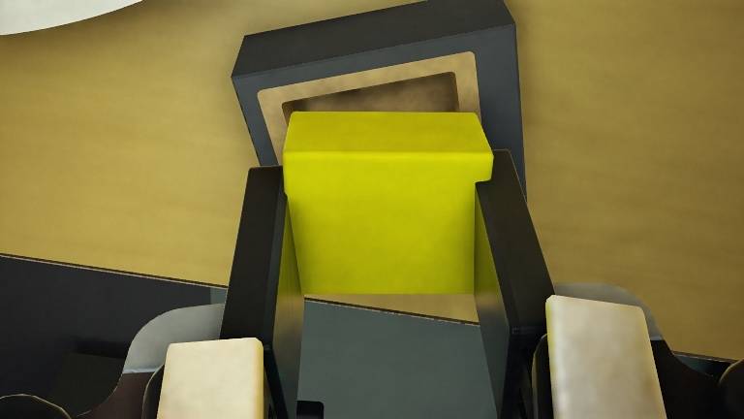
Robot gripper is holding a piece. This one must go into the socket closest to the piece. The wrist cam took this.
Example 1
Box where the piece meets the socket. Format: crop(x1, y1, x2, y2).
crop(230, 20, 540, 330)
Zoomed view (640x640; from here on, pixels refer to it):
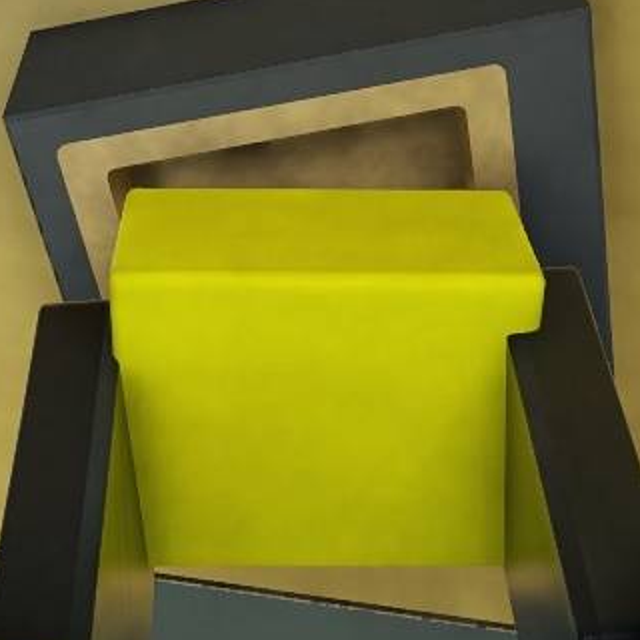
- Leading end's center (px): (315, 328)
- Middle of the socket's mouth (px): (309, 267)
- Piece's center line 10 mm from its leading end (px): (320, 384)
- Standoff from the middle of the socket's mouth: 11.2 mm
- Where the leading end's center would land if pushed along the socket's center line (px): (310, 262)
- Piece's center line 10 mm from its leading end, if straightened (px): (320, 395)
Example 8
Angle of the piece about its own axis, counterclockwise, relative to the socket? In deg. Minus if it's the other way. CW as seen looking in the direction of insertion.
-12
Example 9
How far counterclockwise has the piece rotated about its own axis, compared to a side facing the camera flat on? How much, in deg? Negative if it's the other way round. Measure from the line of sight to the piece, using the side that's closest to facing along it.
-5
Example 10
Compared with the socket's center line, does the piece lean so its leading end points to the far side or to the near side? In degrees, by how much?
6° to the far side
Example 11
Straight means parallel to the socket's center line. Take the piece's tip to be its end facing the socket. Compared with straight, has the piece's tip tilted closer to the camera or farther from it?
Farther from the camera.
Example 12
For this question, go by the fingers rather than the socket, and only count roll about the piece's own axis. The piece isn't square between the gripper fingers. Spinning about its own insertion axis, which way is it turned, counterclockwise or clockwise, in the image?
clockwise
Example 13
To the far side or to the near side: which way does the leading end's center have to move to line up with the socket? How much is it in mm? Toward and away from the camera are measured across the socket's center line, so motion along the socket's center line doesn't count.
0.5 mm to the far side
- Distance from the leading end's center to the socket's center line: 0.5 mm
